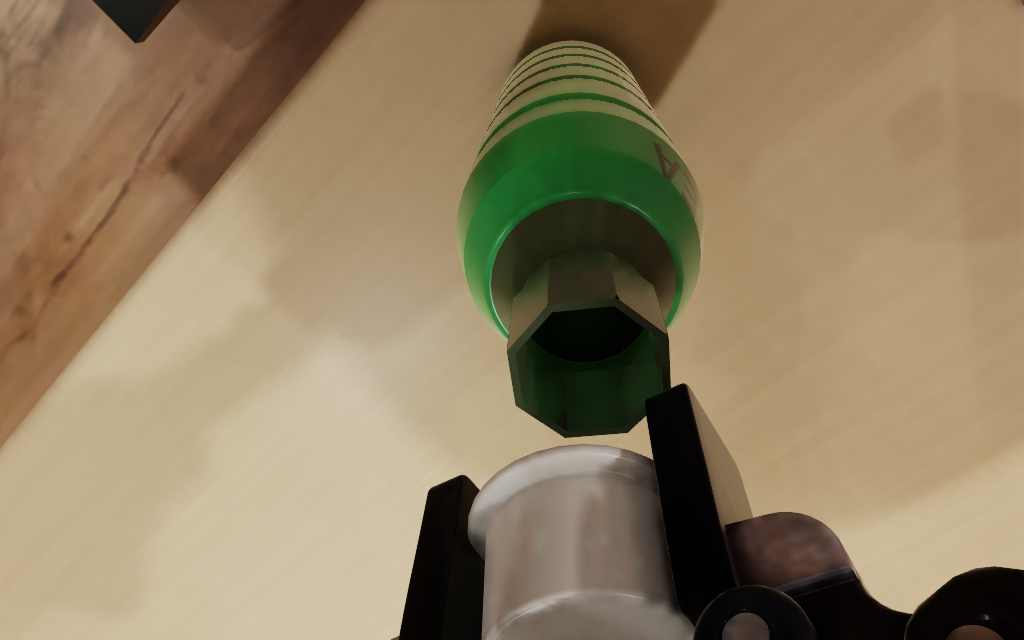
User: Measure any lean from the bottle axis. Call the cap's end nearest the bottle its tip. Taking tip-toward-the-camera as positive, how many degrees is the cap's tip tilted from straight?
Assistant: 5 degrees
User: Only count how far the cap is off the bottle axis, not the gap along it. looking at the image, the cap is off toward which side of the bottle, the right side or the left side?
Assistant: the left side
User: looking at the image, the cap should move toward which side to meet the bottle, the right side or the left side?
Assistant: the right side
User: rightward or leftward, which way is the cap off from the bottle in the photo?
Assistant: leftward
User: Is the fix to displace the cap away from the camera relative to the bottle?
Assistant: No
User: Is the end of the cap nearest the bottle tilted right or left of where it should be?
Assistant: left
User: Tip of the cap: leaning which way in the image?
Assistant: Left
